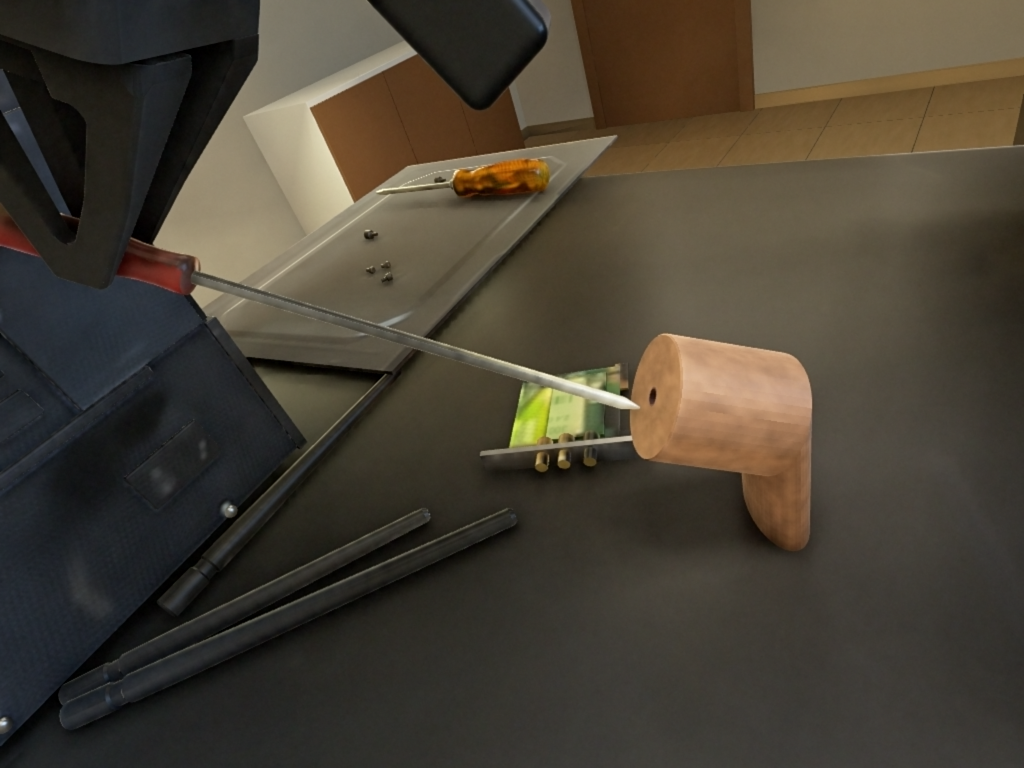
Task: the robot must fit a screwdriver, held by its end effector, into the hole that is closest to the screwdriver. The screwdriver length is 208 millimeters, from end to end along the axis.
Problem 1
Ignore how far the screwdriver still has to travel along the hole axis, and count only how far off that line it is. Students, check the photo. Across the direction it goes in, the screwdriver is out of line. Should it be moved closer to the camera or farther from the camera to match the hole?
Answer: Farther
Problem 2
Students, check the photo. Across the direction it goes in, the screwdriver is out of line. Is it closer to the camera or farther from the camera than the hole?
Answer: Closer
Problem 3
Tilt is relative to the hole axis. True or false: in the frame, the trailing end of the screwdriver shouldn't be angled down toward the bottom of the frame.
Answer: False
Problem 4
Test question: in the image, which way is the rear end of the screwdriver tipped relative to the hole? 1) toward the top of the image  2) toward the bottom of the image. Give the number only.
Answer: 1
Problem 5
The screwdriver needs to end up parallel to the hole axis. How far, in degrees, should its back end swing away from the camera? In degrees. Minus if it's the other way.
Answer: -1
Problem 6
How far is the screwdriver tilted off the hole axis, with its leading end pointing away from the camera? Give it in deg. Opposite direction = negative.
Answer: -1
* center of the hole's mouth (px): (652, 396)
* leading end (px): (639, 407)
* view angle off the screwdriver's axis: 71 degrees
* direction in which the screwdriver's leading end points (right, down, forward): [0.95, 0.28, 0.11]
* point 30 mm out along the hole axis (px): (567, 383)
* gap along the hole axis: 0.56 cm
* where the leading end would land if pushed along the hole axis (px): (655, 410)
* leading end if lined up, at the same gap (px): (637, 394)
